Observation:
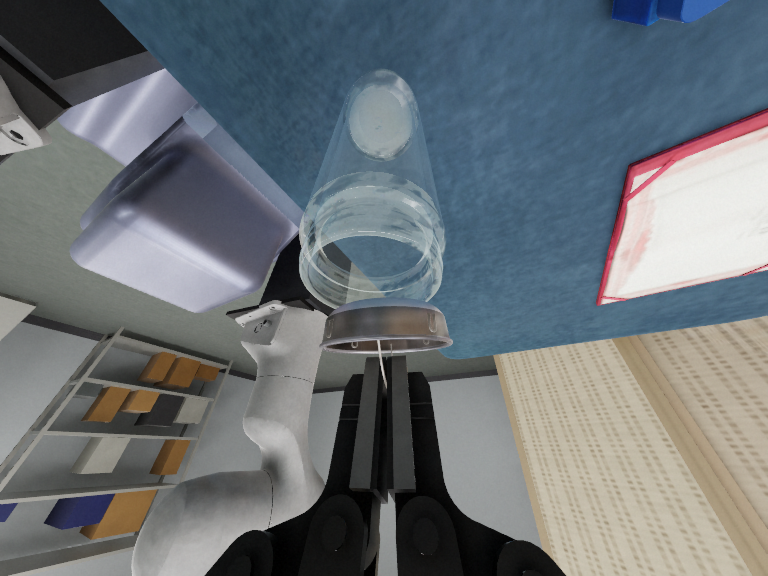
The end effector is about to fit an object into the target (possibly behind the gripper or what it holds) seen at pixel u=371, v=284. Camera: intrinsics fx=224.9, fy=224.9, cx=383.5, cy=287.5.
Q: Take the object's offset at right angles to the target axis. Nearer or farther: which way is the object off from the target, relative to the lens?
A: Farther

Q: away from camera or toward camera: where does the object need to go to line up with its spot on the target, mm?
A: toward camera, 6.6 mm

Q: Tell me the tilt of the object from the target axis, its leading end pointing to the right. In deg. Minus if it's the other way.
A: -4

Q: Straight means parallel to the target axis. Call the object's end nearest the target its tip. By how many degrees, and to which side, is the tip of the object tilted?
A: 4° to the left

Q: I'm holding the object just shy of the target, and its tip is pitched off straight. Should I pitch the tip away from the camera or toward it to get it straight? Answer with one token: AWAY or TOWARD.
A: AWAY

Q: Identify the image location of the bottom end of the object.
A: [385, 311]

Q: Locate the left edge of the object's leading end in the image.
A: [333, 312]

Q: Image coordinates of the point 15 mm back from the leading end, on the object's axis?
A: [386, 347]

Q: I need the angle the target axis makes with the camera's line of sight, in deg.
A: 54 degrees

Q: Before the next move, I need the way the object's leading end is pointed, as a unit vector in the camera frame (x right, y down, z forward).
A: [-0.03, -0.94, 0.35]

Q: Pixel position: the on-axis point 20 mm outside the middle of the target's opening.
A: [368, 327]

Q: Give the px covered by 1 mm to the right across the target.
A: 2.4

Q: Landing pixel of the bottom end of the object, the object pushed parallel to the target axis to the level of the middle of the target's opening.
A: [385, 293]
